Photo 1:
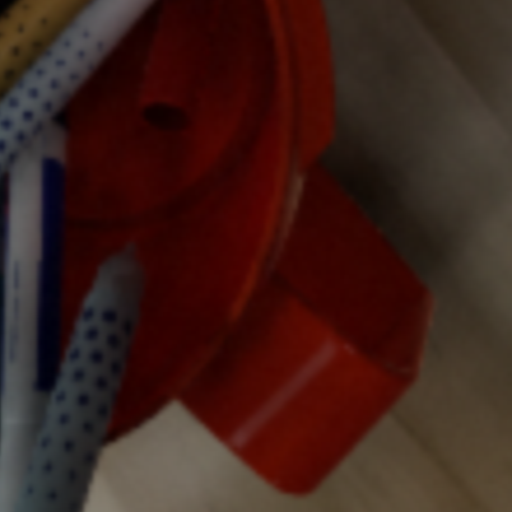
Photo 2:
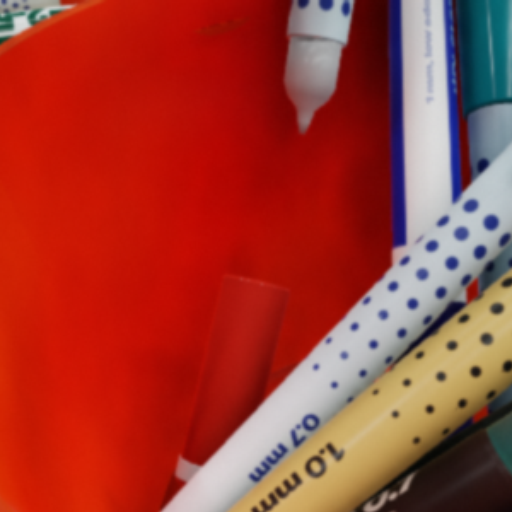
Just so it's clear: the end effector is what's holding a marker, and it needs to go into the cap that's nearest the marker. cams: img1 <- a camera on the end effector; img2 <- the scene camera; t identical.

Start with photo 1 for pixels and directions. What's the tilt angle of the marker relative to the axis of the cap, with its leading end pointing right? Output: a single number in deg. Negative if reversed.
3
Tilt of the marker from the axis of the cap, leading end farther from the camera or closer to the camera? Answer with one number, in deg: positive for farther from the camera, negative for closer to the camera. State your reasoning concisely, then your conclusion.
If it were straight, the marker would be seen about 64° from end-on
It's seen about 53° from end-on
Its back end leans 64 - 53 = 11° closer to the camera, so its leading end points farther from the camera
Answer: 11
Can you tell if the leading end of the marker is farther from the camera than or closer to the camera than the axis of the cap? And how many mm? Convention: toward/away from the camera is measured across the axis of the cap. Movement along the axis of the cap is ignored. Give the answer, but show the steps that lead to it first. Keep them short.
Photo 1: leading end at (133, 240), cap at (164, 116)
Photo 2: leading end at (301, 133), cap at (256, 282)
Let g be the gap along the axis, d the offset away from photo 1's camera, and s the offset to the right in photo 1
s ≈ -0.3 mm
In photo 1 it looks 23.4 mm out along the axis: 0.84 g + 0.54 d = 23.4
In photo 2 it looks 26.0 mm out along the axis: 1.0 g - 0.05 d - 0.04 s = 26.0
Solving: g = 26.1 mm, d = 2.7 mm
Answer: 2.7 mm farther
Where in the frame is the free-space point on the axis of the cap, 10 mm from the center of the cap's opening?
(154, 160)
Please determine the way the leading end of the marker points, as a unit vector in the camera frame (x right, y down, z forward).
[0.27, -0.64, 0.72]
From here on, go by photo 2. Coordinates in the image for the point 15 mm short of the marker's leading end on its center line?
(316, 41)
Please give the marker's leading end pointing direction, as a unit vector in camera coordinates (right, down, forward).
[-0.15, 0.98, 0.16]
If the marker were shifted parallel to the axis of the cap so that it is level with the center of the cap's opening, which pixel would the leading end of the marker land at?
(266, 285)
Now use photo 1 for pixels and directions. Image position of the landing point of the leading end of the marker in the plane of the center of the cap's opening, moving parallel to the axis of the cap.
(161, 123)
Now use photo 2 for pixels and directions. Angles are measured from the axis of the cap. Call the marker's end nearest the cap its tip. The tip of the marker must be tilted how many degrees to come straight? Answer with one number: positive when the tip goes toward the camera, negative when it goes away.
+11°
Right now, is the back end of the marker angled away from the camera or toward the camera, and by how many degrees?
Toward the camera, 11 degrees
